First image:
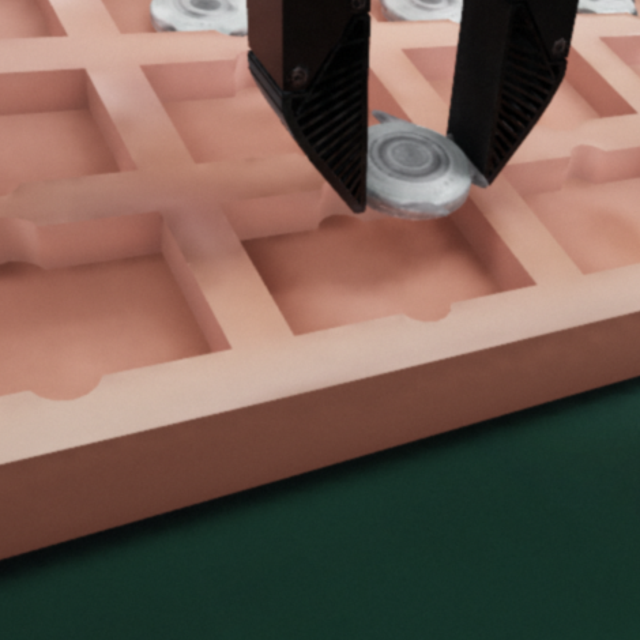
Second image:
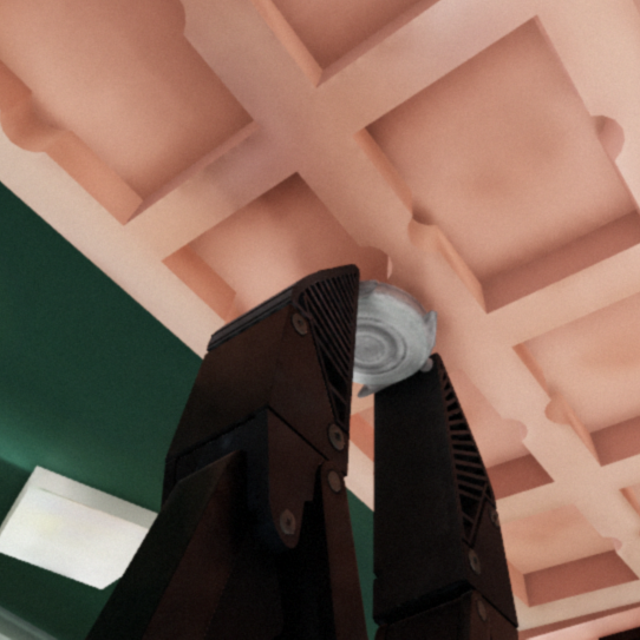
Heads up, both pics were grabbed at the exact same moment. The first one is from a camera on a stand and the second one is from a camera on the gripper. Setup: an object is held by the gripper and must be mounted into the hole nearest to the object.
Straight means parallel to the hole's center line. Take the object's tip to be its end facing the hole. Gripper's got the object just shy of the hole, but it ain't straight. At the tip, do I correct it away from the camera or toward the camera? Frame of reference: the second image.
Away
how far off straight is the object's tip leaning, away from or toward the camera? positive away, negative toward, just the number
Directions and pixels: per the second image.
-2°
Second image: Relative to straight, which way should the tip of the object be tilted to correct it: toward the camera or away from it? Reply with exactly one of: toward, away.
away
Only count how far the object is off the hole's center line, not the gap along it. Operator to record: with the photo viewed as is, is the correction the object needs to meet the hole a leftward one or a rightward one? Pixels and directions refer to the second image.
Leftward
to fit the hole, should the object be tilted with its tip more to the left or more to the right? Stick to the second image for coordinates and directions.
left
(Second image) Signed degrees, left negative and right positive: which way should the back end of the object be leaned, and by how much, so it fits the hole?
+4°
